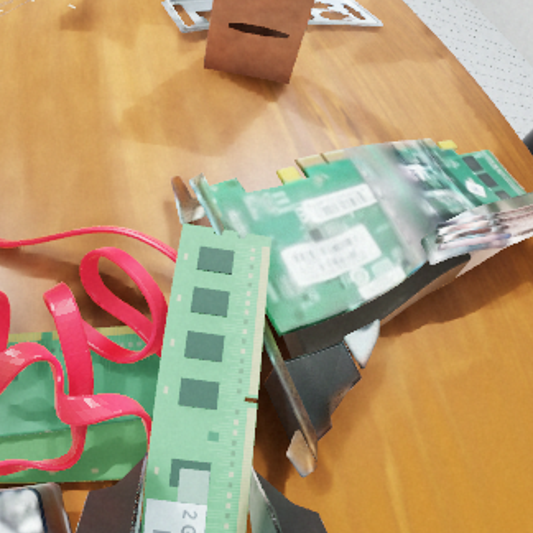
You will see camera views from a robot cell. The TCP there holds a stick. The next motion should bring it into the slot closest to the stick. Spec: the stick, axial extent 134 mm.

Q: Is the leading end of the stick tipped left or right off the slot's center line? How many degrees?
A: 0°
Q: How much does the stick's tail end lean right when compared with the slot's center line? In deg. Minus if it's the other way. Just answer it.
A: 0
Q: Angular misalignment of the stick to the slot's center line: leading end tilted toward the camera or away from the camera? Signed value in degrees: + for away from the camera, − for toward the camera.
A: -5
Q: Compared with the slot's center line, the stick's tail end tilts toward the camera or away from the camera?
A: away
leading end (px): [227, 230]
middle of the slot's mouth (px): [258, 30]
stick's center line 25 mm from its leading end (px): [217, 299]
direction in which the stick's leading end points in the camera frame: [0.10, -0.93, 0.34]
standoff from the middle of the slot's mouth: 135.6 mm
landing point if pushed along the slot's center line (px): [260, 30]
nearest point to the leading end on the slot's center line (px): [225, 230]
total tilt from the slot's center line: 5°
